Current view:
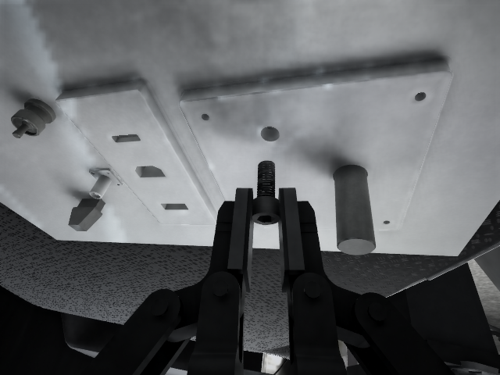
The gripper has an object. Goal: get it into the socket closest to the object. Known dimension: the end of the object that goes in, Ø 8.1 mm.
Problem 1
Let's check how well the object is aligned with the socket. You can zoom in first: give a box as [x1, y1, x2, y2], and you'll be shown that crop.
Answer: [200, 90, 340, 230]
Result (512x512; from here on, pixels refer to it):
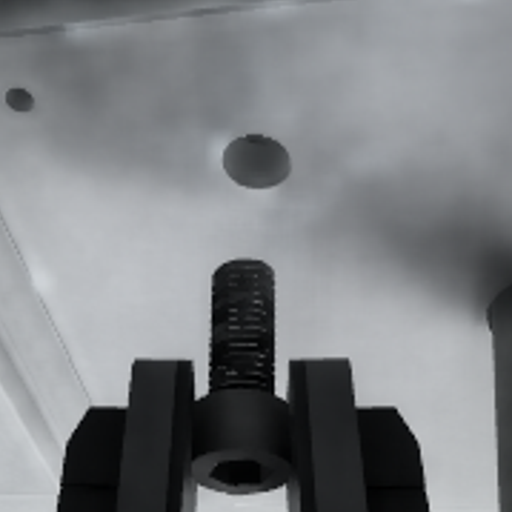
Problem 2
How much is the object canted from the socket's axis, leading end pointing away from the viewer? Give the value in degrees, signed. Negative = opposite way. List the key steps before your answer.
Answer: If it were straight, the object would be seen about 47° from end-on
It's seen about 54° from end-on
Its tail end leans 54 - 47 = 7° away from the viewer, so its leading end points toward the viewer
Answer: -7
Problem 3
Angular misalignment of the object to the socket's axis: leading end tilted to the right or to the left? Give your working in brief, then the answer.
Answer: Leading end at x=243, y=276
20 mm back along its center line: x=241, y=411
If it were straight, that would be at x=223, y=398
The difference has a component of 19.8 px to the right
At about 8.36 px/mm, that's 19.8 / 8.36 = 2.4 mm
Its tail end leans asin(2.4 / 20) = 7° that way, so its leading end points to the left
Answer: Left
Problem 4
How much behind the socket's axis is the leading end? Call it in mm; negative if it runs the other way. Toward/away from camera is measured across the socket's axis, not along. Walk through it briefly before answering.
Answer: Leading end at x=243, y=276, socket at x=256, y=163
Gap along the axis ≈ 12.2 mm
Pushed straight in, it lands at x=254, y=211
Its miss has a component of 48.3 px away from the viewer
Scale that way ≈ 5.56 px/mm
Offset = 48.3 / 5.56 = 8.7 mm
Answer: 8.7
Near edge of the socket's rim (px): x=260, y=136
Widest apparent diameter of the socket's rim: 68 px
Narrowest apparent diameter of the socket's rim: 52 px
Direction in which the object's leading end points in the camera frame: [0.04, -0.85, 0.52]
